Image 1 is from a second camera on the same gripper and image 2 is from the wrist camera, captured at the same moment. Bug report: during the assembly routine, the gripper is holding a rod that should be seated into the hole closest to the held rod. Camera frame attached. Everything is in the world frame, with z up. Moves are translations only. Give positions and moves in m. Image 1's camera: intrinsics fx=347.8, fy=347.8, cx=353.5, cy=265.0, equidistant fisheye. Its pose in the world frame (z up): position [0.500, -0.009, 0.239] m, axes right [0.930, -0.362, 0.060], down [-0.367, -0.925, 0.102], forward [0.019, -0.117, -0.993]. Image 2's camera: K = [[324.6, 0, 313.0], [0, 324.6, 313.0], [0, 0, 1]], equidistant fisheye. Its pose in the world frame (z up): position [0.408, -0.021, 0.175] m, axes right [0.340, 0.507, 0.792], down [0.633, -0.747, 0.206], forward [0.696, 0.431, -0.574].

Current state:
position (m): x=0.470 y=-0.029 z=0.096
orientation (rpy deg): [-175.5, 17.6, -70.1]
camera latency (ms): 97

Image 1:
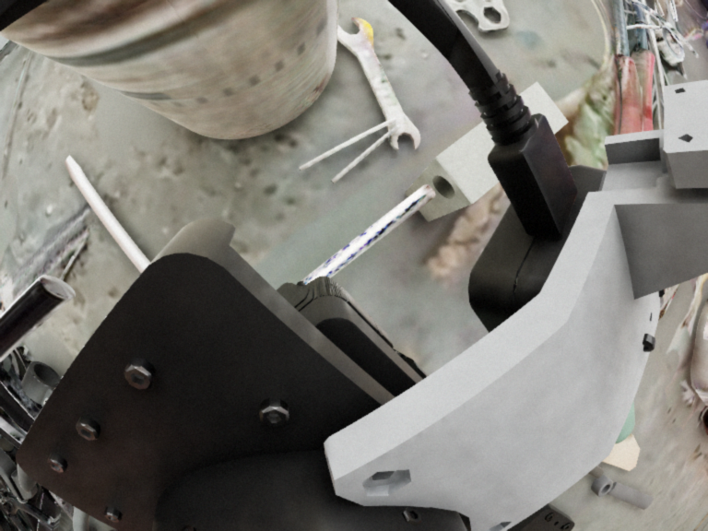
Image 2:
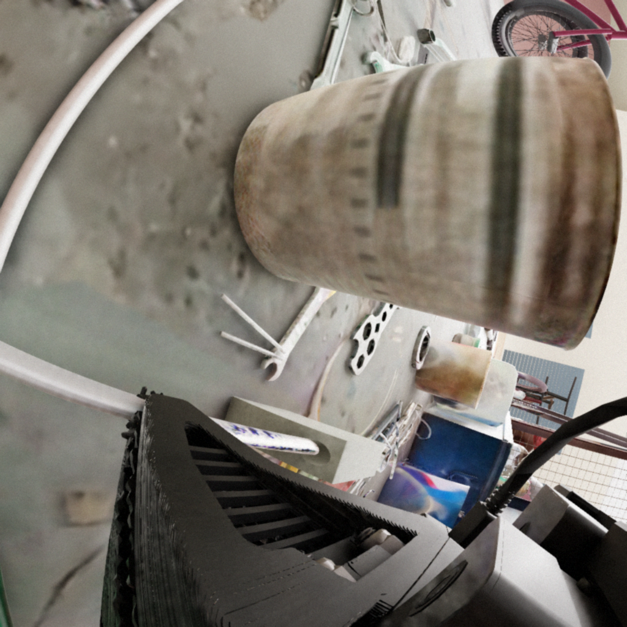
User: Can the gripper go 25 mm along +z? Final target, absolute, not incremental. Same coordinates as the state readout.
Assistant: x=0.470 y=-0.029 z=0.121
